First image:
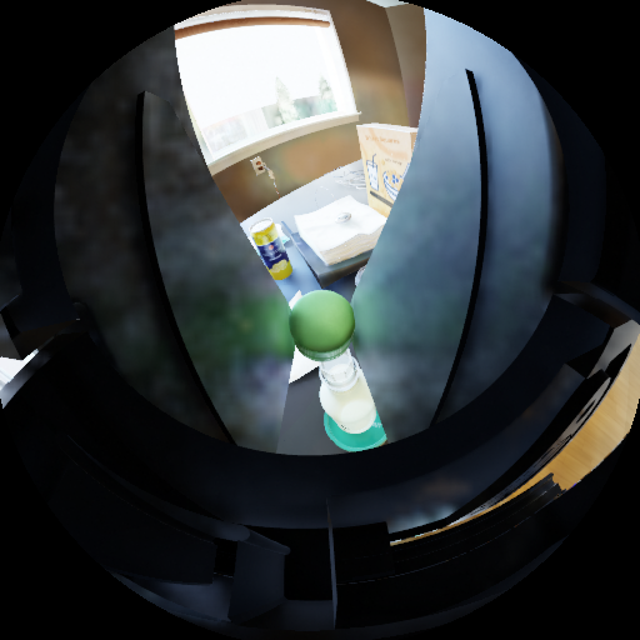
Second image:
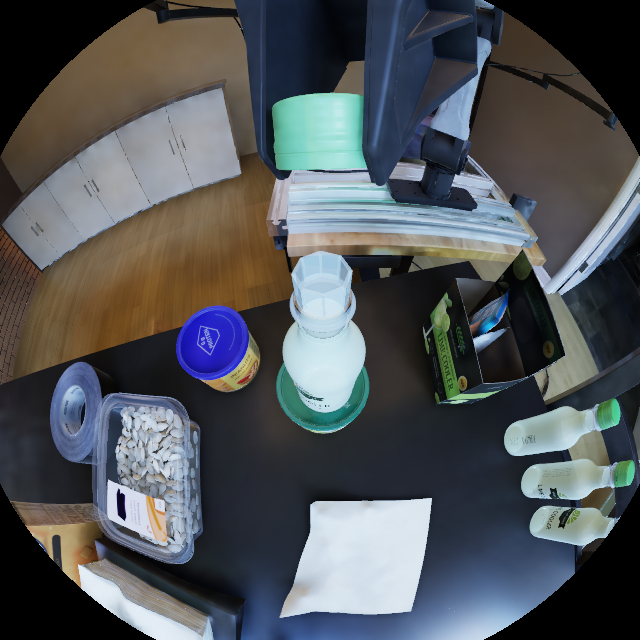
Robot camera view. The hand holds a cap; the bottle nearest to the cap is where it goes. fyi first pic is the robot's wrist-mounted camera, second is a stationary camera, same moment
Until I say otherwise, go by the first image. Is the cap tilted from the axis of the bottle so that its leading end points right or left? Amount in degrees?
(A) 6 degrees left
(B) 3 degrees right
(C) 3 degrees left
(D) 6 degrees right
A

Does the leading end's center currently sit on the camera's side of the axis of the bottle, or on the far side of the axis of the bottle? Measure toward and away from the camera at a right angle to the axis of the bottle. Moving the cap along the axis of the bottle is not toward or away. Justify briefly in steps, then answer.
The first image: leading end at (322, 332), bottle at (334, 358)
The second image: leading end at (328, 163), bottle at (321, 272)
Let g be the gap along the axis, d the offset away from the first image's camera, and s the offset to the right in the first image
s ≈ -1.1 mm
In the first image it looks 12.3 mm out along the axis: 0.47 g + 0.88 d + 0.01 s = 12.3
In the second image it looks 27.6 mm out along the axis: 0.65 g - 0.74 d + 0.19 s = 27.6
Solving: g = 36.5 mm, d = -5.5 mm
Answer: camera's side

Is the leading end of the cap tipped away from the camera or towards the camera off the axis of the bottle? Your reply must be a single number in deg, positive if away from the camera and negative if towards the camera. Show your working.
Leading end at (322, 332)
10 mm back along its center line: (322, 325)
If it were straight, that would be at (317, 319)
The difference has a component of 6.3 px towards the camera
At about 2.0 px/mm, that's 6.3 / 2.0 = 3.2 mm
Its back end leans asin(3.2 / 10) = 19° that way, so its leading end points away from the camera
Answer: 19
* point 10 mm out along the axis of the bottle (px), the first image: (331, 350)
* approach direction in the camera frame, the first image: [0.22, 0.58, 0.78]
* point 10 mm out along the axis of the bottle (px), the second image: (321, 251)
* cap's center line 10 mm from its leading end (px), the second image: (326, 125)
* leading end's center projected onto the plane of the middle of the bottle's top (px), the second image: (328, 260)
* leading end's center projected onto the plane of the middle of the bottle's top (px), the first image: (336, 367)

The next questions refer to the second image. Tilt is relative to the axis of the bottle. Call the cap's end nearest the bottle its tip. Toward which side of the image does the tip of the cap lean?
Right
